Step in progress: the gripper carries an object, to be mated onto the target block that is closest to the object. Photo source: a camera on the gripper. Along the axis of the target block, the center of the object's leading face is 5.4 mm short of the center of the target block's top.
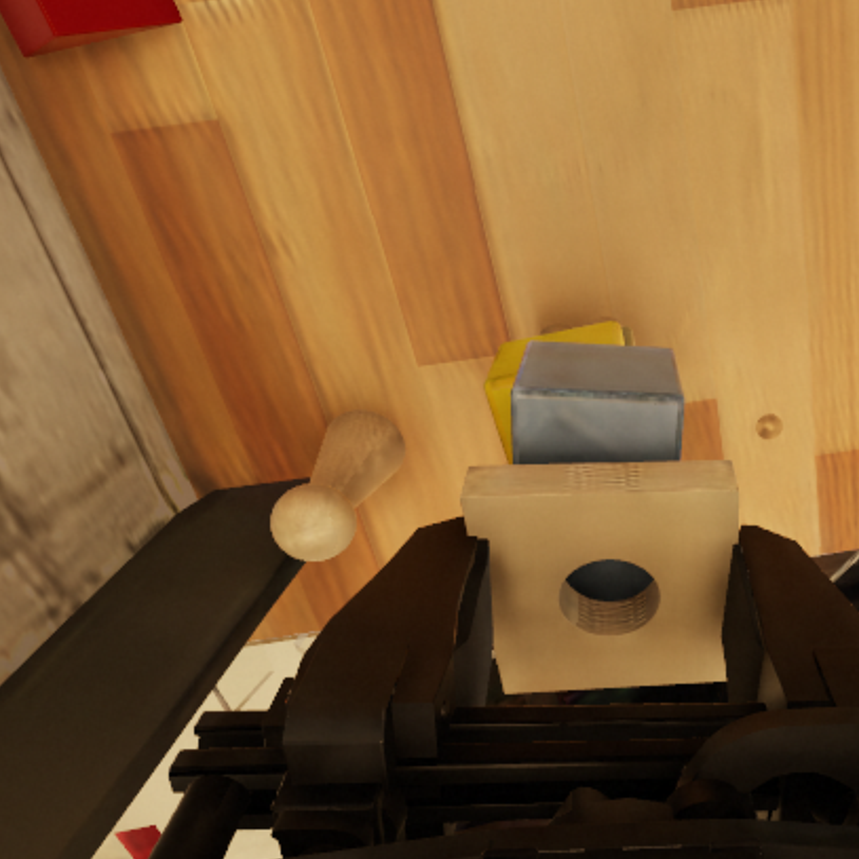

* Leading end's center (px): (612, 564)
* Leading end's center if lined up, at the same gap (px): (594, 563)
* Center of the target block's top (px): (595, 548)
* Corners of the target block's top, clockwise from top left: (508, 388), (687, 396), (665, 678), (516, 678)

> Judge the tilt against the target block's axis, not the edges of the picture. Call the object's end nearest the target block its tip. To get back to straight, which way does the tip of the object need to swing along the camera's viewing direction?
Away from the camera

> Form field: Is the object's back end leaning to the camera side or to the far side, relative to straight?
The back end leans 7° to the far side.

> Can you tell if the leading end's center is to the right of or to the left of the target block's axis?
Right

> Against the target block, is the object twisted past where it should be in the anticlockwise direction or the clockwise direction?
anticlockwise

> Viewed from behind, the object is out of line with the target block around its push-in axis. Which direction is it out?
Counterclockwise

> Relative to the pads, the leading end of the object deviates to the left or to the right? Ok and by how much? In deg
Right, 1°
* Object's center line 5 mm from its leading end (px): (612, 582)
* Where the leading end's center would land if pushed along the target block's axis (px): (612, 548)

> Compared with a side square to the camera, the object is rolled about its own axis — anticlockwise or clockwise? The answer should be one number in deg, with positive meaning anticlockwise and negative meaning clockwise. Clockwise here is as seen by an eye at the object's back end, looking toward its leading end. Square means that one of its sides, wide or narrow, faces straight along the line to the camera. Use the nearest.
+4
